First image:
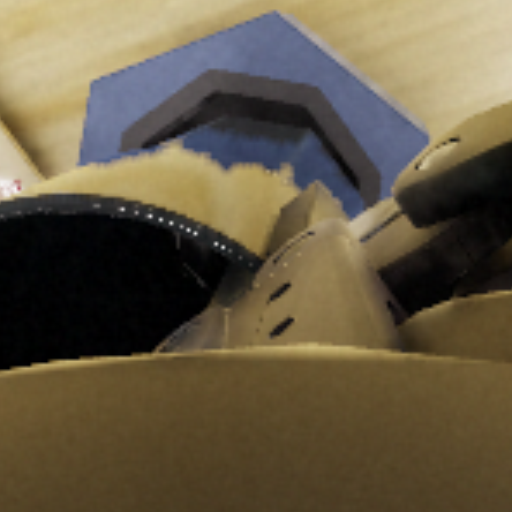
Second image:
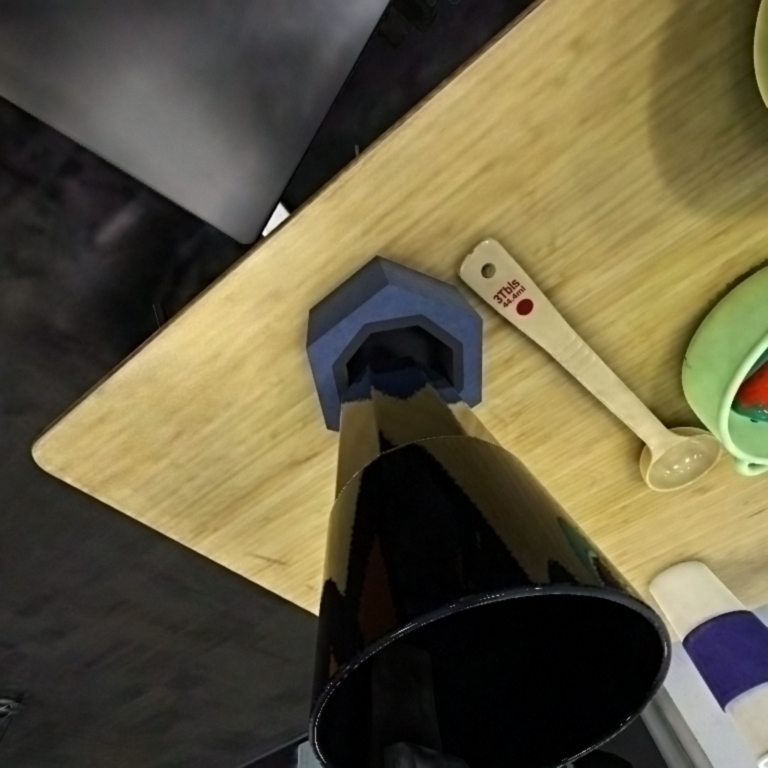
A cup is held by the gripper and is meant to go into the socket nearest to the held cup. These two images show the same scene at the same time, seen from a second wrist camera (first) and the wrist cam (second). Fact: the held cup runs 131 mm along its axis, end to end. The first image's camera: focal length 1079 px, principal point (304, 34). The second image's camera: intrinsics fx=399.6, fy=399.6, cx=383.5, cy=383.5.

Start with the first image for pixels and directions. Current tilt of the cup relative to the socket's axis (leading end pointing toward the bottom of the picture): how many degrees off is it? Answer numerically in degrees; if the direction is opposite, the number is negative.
-5.5
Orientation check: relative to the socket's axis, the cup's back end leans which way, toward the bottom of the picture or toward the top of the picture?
down
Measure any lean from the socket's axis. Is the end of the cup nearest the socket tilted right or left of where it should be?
right
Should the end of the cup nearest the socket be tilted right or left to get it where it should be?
left
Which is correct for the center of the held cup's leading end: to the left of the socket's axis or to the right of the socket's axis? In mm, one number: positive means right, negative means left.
6
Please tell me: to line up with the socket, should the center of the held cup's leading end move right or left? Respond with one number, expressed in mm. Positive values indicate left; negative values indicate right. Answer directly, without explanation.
6
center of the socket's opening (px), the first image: (242, 208)
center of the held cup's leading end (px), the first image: (254, 223)
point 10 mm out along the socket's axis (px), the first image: (236, 214)
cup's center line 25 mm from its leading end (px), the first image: (235, 253)
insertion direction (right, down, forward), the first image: [0.08, 0.01, 1.00]
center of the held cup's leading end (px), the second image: (396, 405)
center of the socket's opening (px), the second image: (400, 377)
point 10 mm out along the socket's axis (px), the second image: (403, 387)
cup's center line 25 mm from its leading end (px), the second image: (405, 432)
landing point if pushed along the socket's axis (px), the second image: (389, 381)
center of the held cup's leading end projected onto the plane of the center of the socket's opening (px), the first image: (265, 209)
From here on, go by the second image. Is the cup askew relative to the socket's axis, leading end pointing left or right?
left
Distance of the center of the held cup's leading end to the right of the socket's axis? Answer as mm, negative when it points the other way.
-6
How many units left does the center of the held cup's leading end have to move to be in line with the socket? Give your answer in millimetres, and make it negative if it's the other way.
-6
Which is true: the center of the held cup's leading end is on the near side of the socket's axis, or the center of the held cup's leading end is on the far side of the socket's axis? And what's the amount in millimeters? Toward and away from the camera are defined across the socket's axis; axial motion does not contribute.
0 mm
